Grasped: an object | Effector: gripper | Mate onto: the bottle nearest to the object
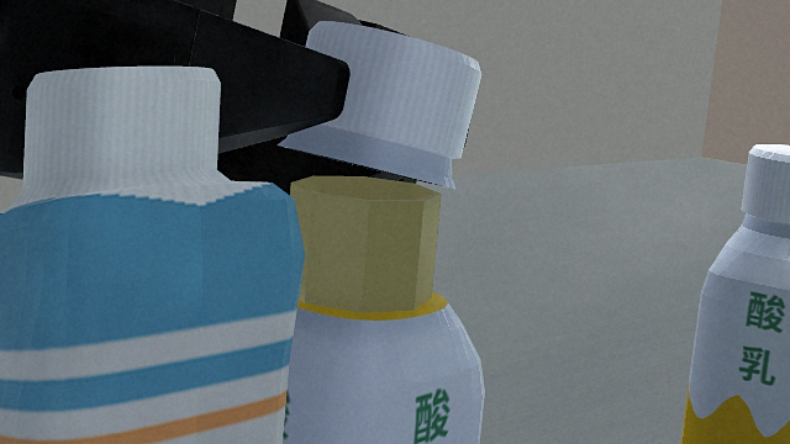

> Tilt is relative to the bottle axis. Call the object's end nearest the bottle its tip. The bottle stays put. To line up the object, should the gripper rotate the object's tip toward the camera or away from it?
Rotate the tip 8.8° away from the camera.
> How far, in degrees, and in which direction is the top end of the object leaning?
9.1° to the right
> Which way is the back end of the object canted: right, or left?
It's canted right.
